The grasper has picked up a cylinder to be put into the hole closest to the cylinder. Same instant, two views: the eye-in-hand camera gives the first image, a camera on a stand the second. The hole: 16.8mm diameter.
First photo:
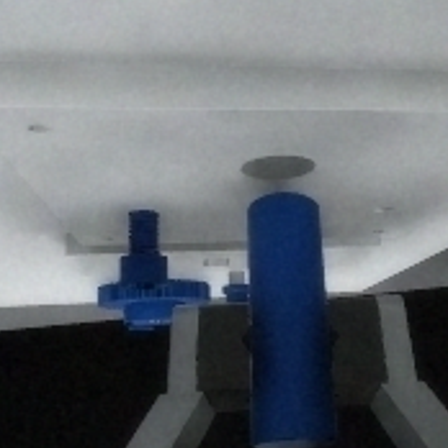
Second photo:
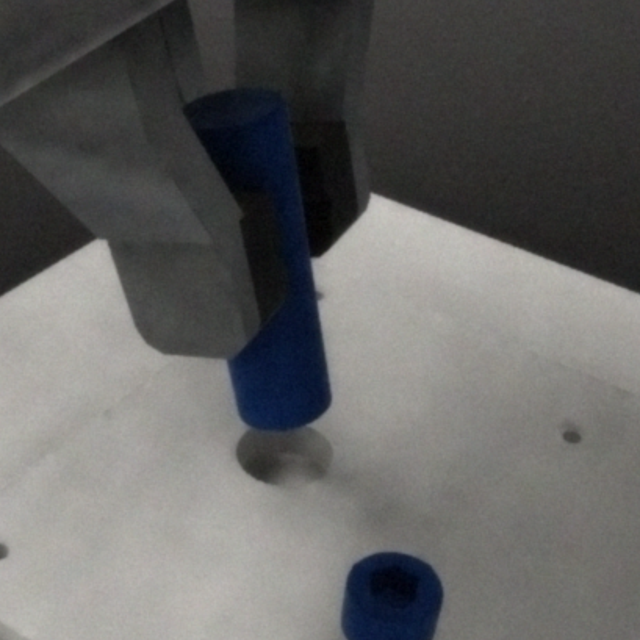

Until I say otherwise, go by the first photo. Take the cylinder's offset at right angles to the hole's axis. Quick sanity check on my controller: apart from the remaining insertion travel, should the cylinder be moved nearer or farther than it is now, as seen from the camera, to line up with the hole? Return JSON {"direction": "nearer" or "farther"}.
{"direction": "farther"}
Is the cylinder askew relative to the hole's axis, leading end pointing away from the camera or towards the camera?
Away
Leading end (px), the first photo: (283, 208)
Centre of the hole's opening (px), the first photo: (278, 168)
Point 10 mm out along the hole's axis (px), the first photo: (280, 211)
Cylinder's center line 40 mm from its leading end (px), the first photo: (292, 394)
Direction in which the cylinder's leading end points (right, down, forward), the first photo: [-0.05, -0.88, 0.47]
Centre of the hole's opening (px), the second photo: (285, 452)
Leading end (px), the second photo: (285, 405)
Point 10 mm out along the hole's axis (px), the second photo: (288, 407)
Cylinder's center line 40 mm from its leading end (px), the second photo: (240, 171)
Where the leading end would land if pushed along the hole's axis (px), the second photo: (282, 448)
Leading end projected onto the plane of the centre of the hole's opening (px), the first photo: (280, 167)
